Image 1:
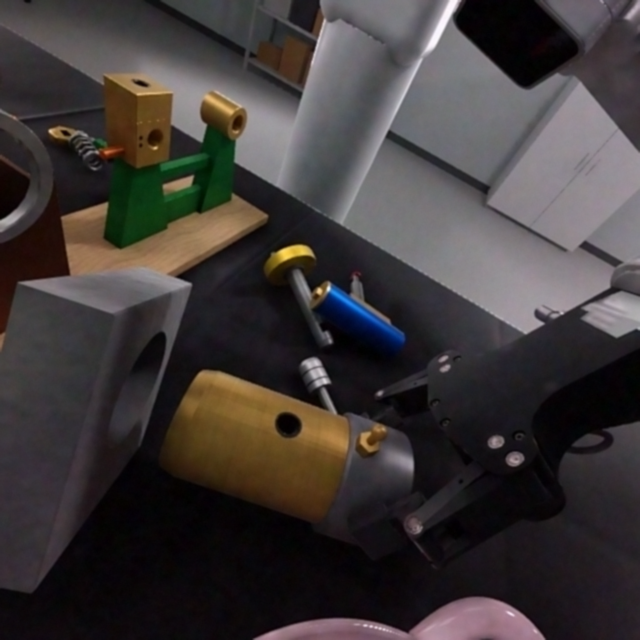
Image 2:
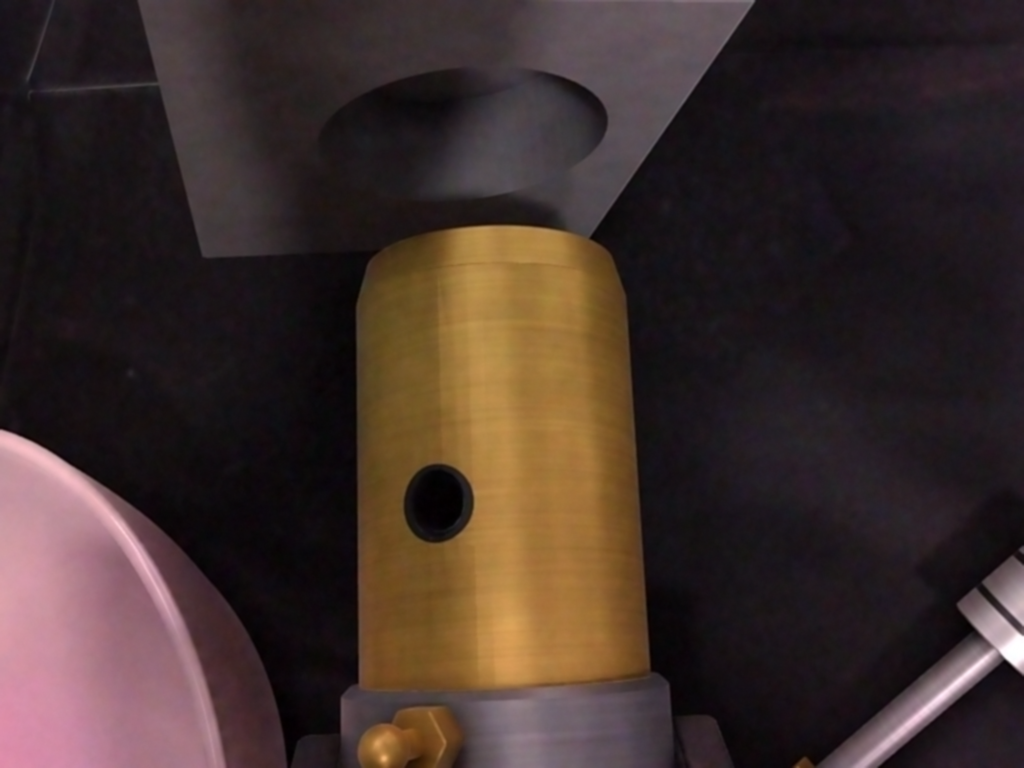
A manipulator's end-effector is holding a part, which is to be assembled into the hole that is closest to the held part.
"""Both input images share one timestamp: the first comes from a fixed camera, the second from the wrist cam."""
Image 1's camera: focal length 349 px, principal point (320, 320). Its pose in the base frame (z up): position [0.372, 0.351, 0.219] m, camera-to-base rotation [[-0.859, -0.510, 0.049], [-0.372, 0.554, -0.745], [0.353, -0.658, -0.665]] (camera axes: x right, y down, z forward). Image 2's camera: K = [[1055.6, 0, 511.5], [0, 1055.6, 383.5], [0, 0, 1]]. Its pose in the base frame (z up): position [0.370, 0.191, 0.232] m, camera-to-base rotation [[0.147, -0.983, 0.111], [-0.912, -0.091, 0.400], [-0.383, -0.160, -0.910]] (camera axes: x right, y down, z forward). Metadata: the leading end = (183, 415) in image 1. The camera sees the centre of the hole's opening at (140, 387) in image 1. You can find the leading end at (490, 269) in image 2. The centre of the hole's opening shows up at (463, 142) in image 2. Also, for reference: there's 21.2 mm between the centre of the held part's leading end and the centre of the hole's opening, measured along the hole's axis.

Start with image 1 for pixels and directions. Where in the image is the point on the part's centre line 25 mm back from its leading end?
(233, 433)
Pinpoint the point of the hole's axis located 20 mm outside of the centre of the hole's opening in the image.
(184, 400)
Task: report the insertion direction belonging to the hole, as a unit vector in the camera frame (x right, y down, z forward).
[-0.93, -0.33, -0.16]
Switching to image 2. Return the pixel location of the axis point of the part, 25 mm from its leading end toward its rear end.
(495, 399)
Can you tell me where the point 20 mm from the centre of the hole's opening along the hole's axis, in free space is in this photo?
(475, 245)
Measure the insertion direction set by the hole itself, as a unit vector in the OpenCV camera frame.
[-0.12, -0.97, 0.22]
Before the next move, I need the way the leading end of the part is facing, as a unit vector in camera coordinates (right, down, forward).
[-0.04, -0.98, 0.22]
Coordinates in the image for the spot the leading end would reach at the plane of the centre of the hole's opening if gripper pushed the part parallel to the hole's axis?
(477, 165)
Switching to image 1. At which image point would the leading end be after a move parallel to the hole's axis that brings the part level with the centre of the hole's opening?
(138, 402)
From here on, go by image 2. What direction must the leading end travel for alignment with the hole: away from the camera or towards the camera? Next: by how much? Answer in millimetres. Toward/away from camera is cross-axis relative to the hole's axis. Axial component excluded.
11 mm towards
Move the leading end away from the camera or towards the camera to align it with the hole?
Towards
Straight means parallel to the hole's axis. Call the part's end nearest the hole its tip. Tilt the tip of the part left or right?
Left
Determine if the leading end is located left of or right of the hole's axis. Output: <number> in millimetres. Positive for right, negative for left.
+2
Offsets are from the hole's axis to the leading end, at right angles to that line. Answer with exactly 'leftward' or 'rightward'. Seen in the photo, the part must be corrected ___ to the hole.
leftward
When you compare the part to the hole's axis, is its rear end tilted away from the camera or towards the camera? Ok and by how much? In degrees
0 degrees
